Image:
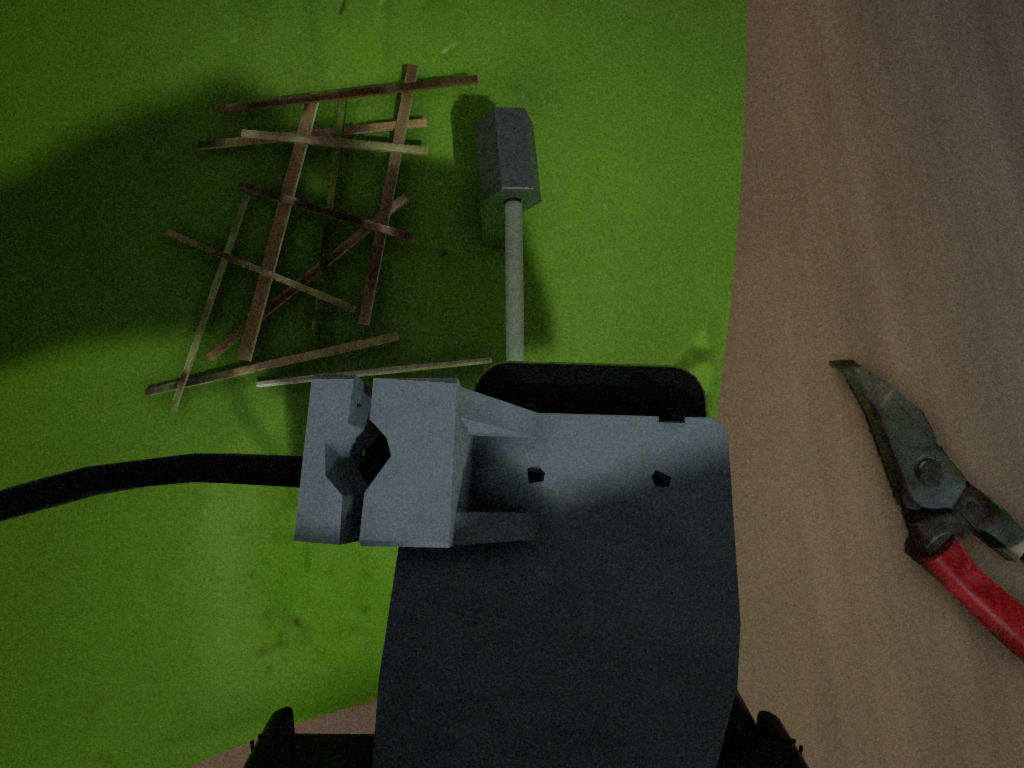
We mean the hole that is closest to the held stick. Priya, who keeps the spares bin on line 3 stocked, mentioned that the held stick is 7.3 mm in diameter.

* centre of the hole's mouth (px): x=512, y=201
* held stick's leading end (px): x=513, y=205
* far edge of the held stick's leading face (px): x=514, y=209
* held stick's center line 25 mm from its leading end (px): x=514, y=259
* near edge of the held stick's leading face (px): x=513, y=200
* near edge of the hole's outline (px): x=511, y=197
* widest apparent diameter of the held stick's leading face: 17 px
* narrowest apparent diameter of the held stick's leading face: 9 px
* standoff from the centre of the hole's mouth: 5.7 mm
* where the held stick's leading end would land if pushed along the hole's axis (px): x=512, y=192
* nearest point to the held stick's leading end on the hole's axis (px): x=513, y=213
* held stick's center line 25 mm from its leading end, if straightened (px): x=519, y=261

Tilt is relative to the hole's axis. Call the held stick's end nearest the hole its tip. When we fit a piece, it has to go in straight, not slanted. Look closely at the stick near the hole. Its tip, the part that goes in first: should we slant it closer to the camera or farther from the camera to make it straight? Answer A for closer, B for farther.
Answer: A

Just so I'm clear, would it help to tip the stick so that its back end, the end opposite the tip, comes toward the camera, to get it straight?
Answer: No

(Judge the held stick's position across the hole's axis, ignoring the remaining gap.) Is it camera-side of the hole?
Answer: Yes.

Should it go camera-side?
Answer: No.

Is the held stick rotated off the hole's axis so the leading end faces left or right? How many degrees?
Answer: 5° right
